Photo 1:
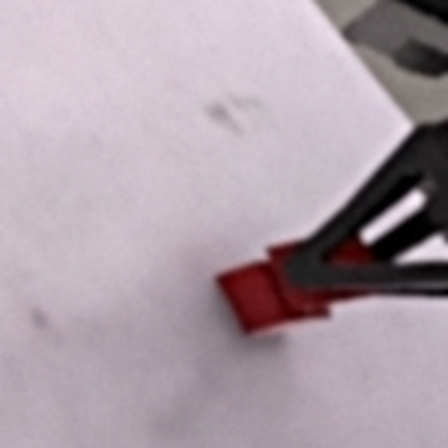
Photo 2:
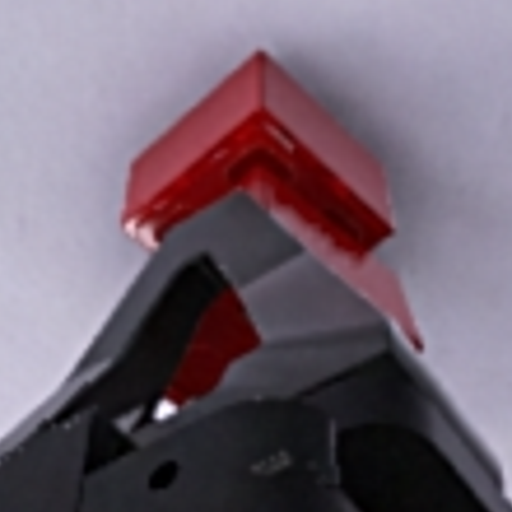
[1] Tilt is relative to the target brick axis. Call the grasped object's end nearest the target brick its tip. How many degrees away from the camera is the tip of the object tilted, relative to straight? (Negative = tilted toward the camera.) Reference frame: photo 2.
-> 3.4°

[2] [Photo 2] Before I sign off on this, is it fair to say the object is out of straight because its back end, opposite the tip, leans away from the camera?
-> No

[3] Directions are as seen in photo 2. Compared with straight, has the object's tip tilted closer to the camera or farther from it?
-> Farther from the camera.

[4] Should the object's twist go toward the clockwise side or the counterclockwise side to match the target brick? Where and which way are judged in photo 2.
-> clockwise

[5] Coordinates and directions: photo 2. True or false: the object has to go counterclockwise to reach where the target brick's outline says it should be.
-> False.

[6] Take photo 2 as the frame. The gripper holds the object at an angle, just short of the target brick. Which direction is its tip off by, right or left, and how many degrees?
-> Left, 5.5 degrees

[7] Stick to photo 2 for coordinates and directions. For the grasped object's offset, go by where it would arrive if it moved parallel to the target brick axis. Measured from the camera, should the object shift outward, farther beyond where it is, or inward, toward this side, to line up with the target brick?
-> Inward

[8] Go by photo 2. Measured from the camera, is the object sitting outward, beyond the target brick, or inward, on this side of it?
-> Outward
